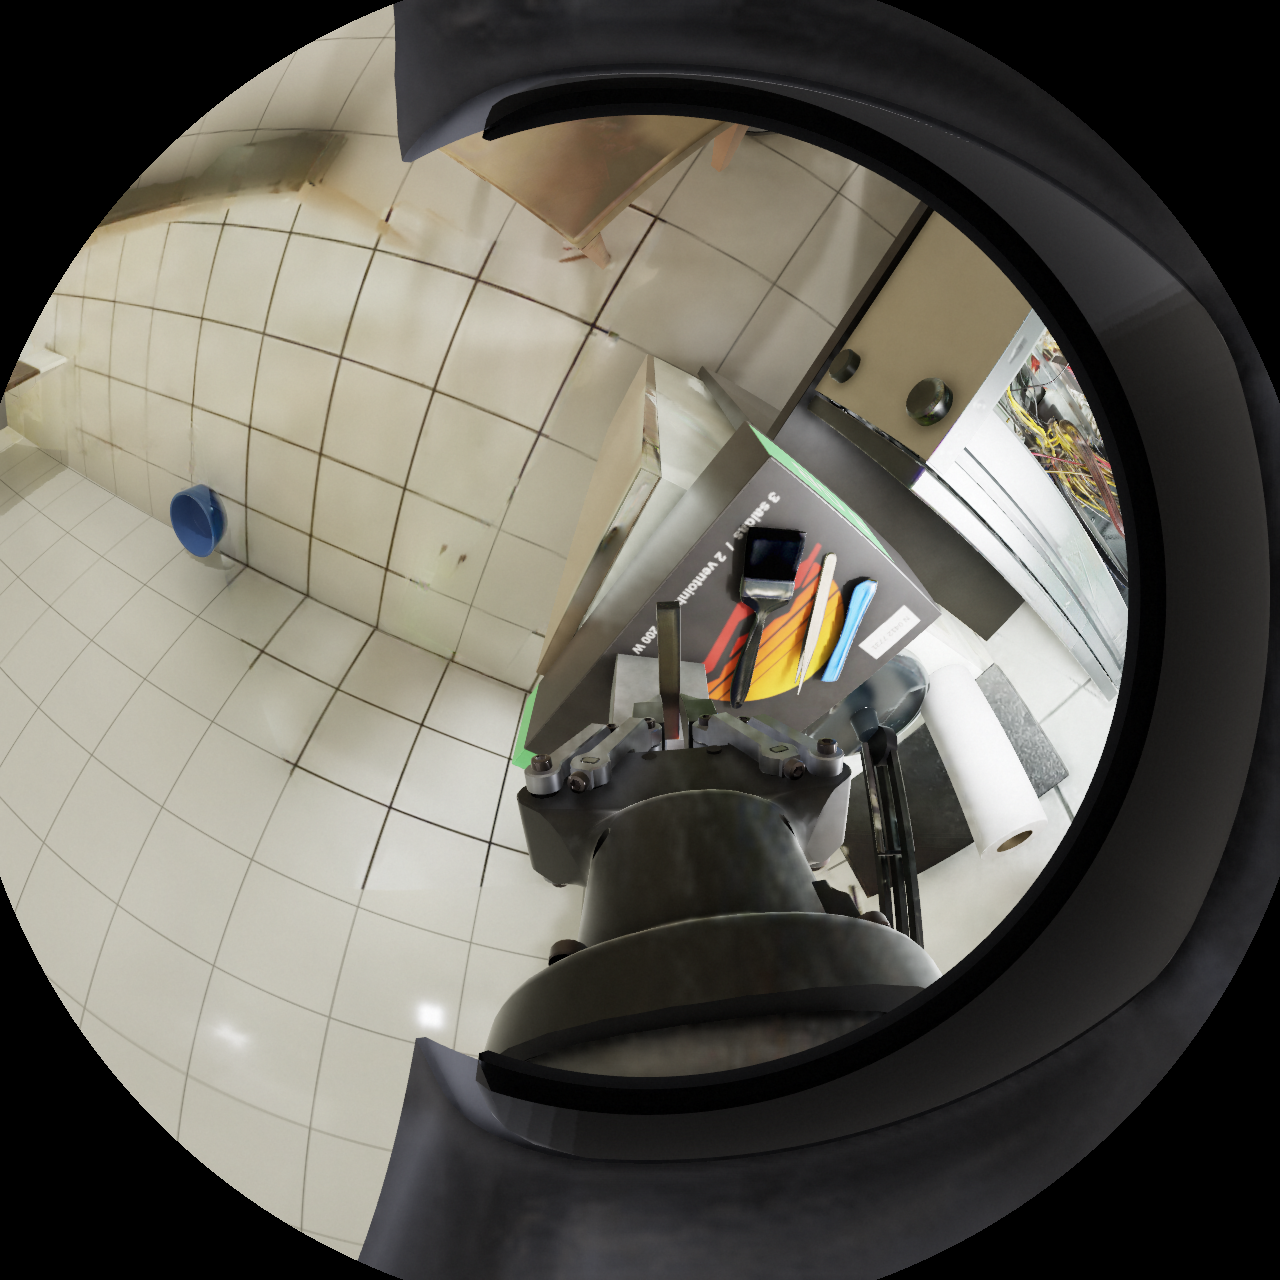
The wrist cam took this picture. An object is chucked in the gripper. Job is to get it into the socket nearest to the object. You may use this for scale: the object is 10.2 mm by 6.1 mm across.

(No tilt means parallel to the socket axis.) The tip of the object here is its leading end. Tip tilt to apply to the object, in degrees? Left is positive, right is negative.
+11°
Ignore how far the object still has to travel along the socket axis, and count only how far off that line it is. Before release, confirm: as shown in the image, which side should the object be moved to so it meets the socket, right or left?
Right
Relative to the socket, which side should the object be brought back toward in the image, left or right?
Right
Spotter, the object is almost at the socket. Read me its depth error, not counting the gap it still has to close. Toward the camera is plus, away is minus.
-1.5 mm
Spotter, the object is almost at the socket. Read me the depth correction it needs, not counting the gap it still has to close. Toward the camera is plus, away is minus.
+1.5 mm
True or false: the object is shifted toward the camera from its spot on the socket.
False
